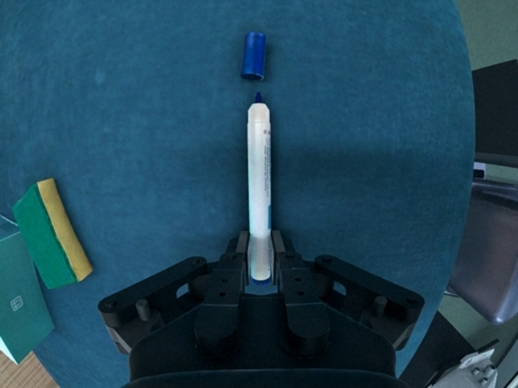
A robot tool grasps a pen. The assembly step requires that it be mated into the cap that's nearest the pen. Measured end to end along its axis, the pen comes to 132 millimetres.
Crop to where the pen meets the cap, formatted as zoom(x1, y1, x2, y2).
zoom(220, 50, 320, 150)
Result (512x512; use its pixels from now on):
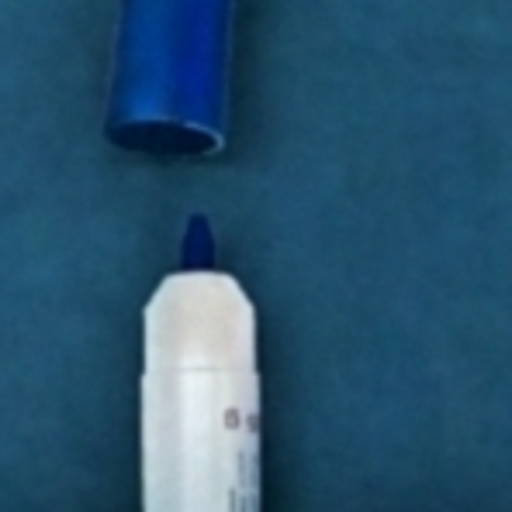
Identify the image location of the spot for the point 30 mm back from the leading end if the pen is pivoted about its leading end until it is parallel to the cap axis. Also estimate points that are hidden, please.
[177, 453]
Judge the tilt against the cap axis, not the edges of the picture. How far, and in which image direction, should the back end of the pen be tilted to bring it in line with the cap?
5° to the left
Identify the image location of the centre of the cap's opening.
[162, 139]
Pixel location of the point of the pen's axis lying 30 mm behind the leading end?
[201, 454]
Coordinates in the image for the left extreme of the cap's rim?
[107, 135]
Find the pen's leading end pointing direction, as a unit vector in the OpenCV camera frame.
[-0.01, -0.98, -0.21]
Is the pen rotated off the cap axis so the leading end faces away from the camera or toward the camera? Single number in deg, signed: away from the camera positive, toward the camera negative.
-1
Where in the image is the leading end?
[198, 216]
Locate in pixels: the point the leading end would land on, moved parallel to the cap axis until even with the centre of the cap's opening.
[204, 141]
